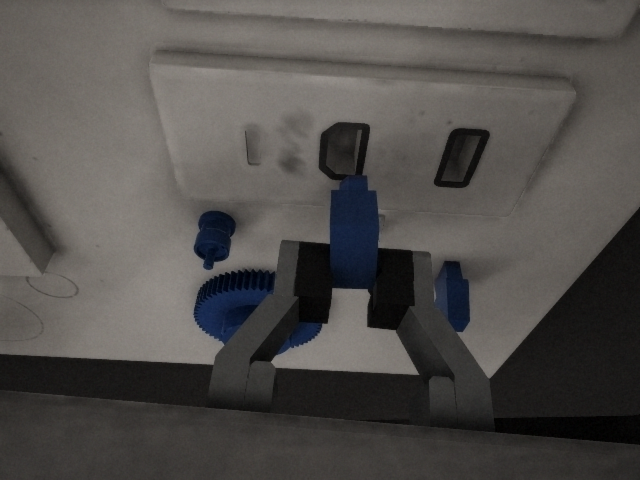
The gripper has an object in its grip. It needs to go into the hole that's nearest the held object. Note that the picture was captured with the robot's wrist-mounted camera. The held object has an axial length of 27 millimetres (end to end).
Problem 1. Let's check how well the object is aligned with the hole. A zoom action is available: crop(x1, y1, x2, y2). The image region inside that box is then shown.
crop(200, 60, 490, 350)
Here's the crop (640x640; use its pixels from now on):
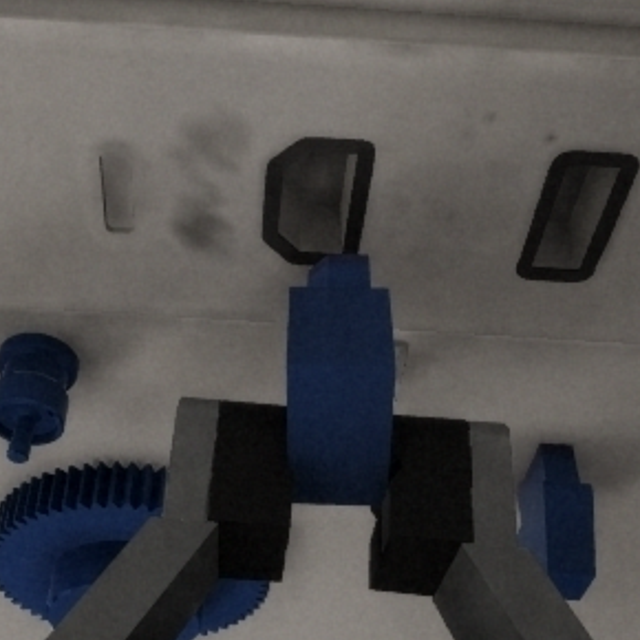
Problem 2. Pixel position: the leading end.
(337, 311)
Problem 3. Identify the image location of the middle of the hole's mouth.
(315, 206)
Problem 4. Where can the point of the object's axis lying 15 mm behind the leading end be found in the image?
(337, 377)
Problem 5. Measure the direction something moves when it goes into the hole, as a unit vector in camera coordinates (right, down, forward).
[0.03, -0.78, 0.63]
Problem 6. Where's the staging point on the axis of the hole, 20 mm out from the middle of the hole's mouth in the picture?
(315, 308)
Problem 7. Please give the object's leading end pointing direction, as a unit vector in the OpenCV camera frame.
[0.05, -0.62, 0.79]
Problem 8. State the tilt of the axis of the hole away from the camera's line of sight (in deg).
40
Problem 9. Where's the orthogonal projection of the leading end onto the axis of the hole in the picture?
(315, 278)
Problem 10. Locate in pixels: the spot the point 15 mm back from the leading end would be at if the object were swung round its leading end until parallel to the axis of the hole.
(339, 396)
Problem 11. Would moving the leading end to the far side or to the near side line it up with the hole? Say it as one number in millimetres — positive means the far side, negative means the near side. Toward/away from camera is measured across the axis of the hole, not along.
-6.2
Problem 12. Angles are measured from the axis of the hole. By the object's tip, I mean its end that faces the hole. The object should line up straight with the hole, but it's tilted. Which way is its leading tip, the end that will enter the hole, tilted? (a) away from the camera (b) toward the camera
a
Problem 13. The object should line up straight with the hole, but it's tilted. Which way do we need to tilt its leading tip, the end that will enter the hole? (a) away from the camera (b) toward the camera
b
